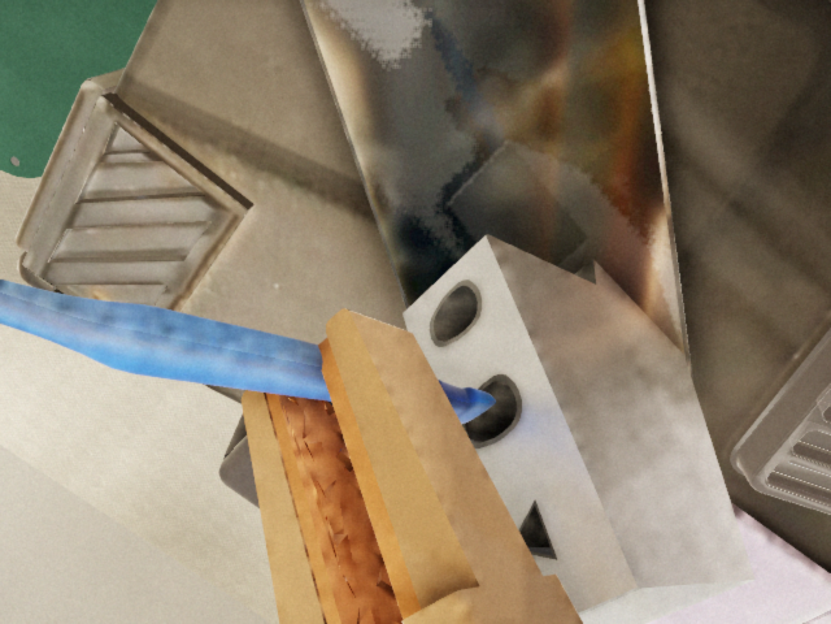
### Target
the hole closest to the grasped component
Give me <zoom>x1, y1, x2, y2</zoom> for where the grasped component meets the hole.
<zoom>440, 350, 570, 480</zoom>
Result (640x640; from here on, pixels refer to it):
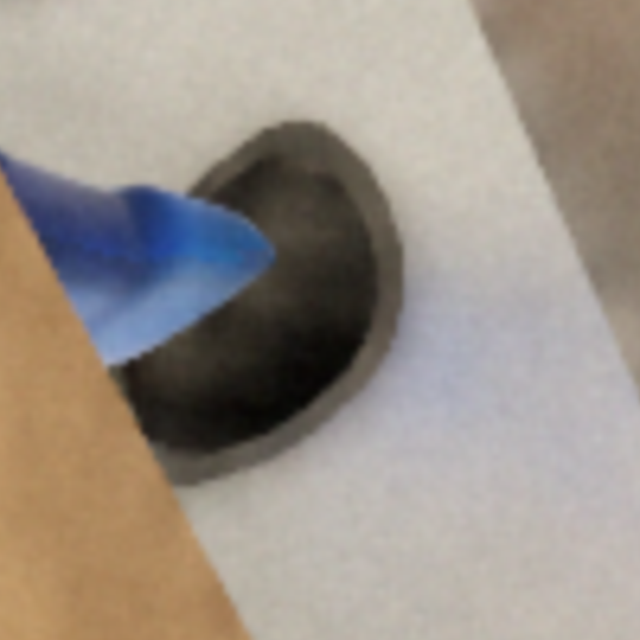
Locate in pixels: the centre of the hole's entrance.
(242, 309)
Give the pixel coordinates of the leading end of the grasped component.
(199, 297)
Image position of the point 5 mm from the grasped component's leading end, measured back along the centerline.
(127, 282)
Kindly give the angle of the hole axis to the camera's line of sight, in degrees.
42°
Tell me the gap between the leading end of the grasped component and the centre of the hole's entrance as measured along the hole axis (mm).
1.9 mm
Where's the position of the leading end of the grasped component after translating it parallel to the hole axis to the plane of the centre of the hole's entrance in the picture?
(233, 304)
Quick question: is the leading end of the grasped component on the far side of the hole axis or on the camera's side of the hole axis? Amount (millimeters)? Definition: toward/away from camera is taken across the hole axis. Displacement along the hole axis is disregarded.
far side, 0.5 mm
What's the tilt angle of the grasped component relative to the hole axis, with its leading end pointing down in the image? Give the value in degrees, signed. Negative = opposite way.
0
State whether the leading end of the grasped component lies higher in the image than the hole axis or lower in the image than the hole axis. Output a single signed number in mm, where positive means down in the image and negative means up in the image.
-0.1
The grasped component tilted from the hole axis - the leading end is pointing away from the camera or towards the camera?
away
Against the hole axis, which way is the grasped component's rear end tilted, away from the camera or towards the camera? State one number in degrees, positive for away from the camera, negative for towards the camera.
-12
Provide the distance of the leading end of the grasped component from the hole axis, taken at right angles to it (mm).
0.5 mm
